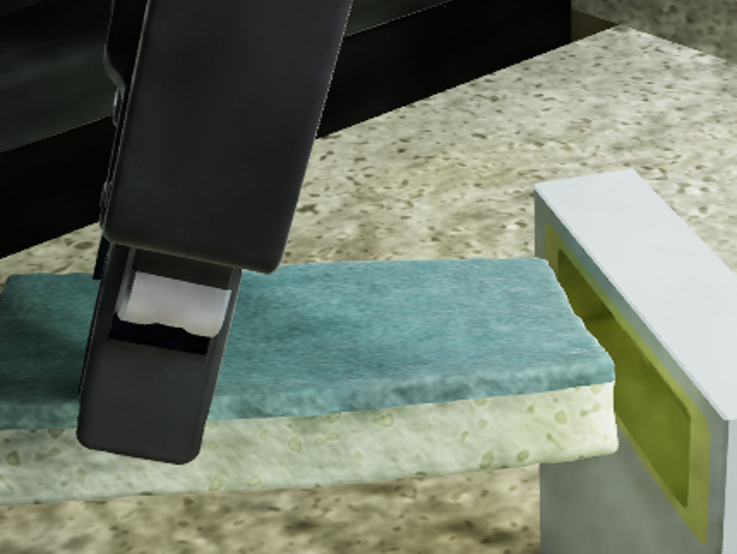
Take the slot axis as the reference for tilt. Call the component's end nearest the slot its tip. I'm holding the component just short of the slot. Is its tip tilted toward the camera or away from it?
Toward the camera.
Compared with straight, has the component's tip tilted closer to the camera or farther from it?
Closer to the camera.
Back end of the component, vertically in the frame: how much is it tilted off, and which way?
7°, up
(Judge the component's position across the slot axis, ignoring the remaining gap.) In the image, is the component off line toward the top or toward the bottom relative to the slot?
Toward the top
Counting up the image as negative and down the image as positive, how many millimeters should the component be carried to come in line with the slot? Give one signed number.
+6 mm
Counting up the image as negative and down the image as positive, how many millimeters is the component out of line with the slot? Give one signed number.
-6 mm
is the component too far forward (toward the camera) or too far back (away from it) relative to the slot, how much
too far forward, 5 mm
